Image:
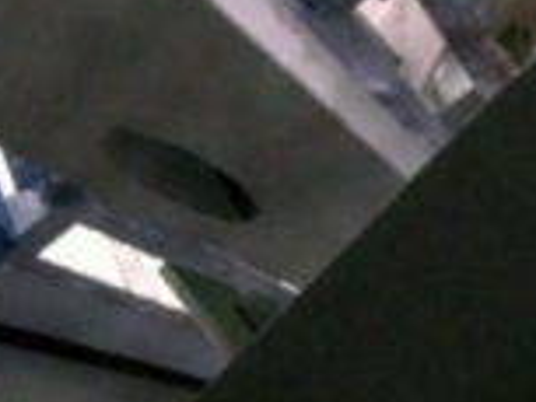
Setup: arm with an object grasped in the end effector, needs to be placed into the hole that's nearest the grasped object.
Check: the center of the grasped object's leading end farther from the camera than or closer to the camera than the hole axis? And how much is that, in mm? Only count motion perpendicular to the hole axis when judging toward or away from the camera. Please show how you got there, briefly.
Leading end at (221, 285), hole at (188, 181)
Gap along the axis ≈ 10.0 mm
Pushed straight in, it lands at (190, 224)
Its miss has a component of 39.5 px farther from the camera
Scale that way ≈ 4.12 px/mm
Offset = 39.5 / 4.12 = 9.6 mm
Answer: Farther, 9.6 mm

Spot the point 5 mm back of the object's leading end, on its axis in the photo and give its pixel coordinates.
(244, 314)

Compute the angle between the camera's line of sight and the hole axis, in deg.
57°

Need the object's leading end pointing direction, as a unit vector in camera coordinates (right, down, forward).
[-0.62, -0.63, 0.46]

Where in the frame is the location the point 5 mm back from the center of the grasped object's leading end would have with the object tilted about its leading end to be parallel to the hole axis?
(237, 318)

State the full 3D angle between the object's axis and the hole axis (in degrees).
12°
